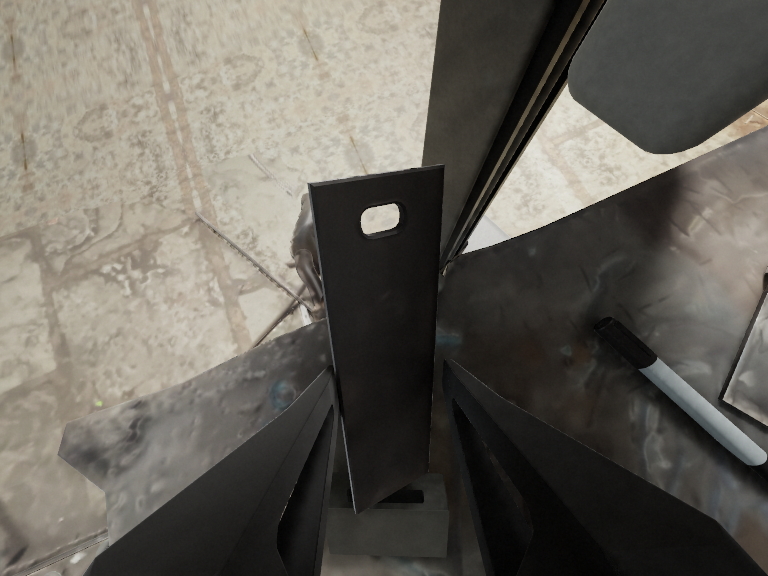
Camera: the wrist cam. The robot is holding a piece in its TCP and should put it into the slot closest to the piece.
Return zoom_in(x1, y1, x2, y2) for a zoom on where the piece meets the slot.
zoom_in(190, 126, 640, 576)
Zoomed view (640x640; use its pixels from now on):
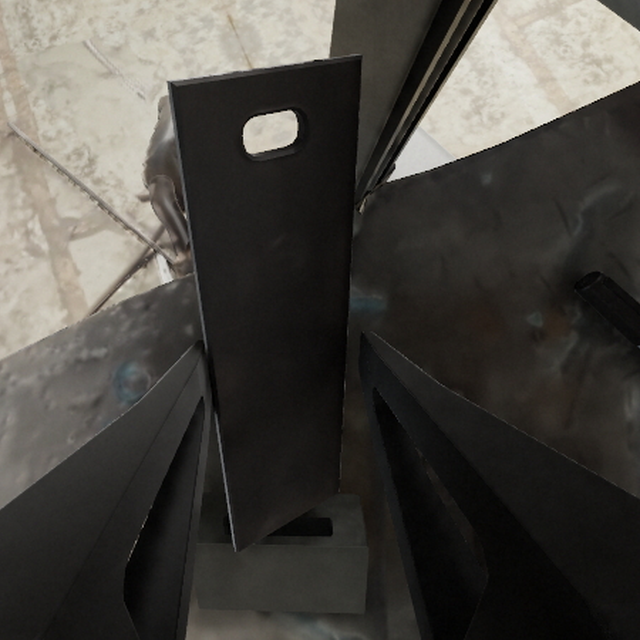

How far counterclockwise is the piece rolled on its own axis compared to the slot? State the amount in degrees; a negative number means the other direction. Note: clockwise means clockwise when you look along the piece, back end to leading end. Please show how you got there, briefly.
Across its leading end, its midline runs from (234,548) to (337,488)
Matched to the slot, that would run from (231,515) to (347,517)
So it's rolled about 29° counterclockwise
Answer: 29

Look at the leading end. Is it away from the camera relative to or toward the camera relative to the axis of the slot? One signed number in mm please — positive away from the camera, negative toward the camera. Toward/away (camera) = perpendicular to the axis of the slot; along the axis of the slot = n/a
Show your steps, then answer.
Leading end at (289,516), slot at (276,526)
Gap along the axis ≈ 23.4 mm
Pushed straight in, it lands at (290,556)
Its miss has a component of 31.6 px toward the camera
Scale that way ≈ 2.69 px/mm
Offset = 31.6 / 2.69 = 11.7 mm
Answer: -11.7

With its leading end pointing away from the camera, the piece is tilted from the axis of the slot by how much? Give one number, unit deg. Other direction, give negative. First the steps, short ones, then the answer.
If it were straight, the piece would be seen about 33° from end-on
It's seen about 28° from end-on
Its back end leans 33 - 28 = 5° toward the camera, so its leading end points away from the camera
Answer: 5

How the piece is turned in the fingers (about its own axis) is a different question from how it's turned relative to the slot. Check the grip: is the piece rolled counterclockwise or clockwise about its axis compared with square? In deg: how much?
counterclockwise, 25°
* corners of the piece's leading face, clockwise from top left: (232,541), (334,483), (340,493), (237,554)
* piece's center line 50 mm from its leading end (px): (286,425)
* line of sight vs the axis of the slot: 32°
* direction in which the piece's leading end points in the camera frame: [0.03, 0.90, 0.44]
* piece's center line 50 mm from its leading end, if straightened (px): (284,412)
